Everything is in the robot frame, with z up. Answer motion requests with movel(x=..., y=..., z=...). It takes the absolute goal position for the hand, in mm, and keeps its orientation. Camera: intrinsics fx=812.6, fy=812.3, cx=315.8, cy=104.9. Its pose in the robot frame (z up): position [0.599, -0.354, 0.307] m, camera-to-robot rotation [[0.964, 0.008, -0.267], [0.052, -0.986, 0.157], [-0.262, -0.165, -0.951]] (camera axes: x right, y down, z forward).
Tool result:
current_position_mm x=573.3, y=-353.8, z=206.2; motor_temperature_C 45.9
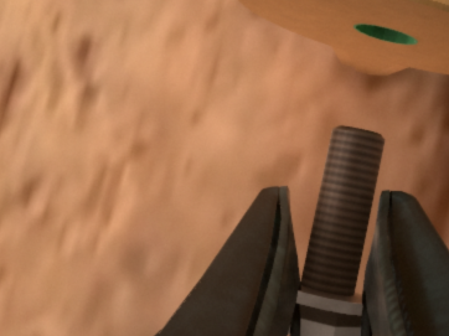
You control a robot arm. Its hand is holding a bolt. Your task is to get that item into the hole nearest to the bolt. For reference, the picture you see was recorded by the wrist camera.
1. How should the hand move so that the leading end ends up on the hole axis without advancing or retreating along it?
movel(x=573.0, y=-353.7, z=204.3)
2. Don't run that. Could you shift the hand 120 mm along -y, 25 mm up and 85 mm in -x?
movel(x=488.3, y=-473.8, z=231.2)
